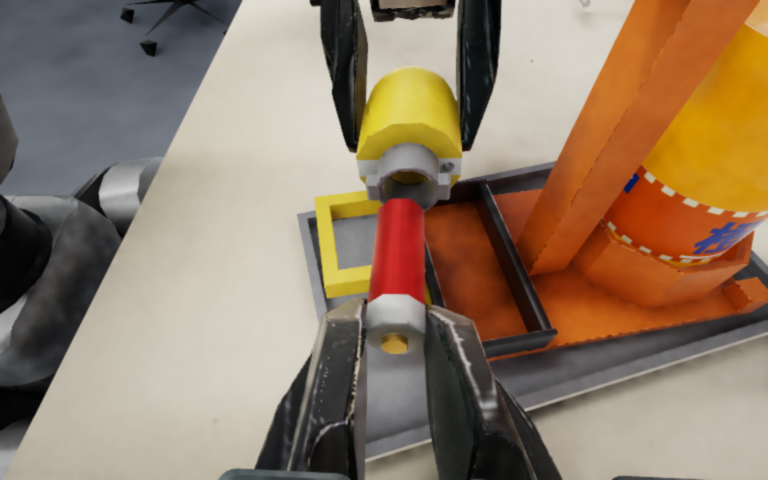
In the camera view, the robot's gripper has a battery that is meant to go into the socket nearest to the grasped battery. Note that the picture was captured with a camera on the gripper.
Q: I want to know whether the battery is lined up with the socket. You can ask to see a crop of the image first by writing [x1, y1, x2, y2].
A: [260, 120, 510, 370]
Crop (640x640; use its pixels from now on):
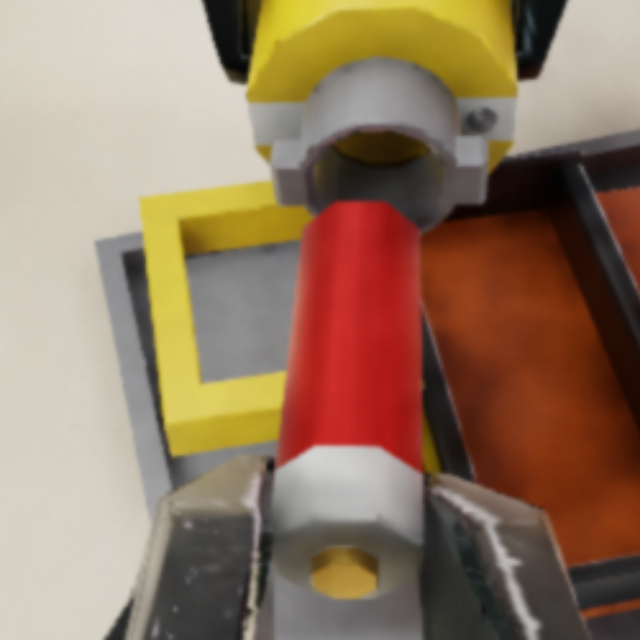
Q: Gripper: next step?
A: Tilt the battery's back end 5° farther from the camera, pivoting on its leading end. Move the battery 1.8 mm right and 5.0 mm closer to the camera. Then slide it straight in.
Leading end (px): (361,242)
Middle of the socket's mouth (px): (378,186)
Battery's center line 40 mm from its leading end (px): (347,525)
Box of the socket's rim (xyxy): [310, 133, 447, 234]
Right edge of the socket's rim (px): (449,189)
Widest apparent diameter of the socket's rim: 138 px
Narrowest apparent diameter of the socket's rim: 101 px
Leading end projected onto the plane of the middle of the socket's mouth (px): (362,215)
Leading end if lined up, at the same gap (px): (377,213)
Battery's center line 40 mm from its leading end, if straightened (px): (345,543)
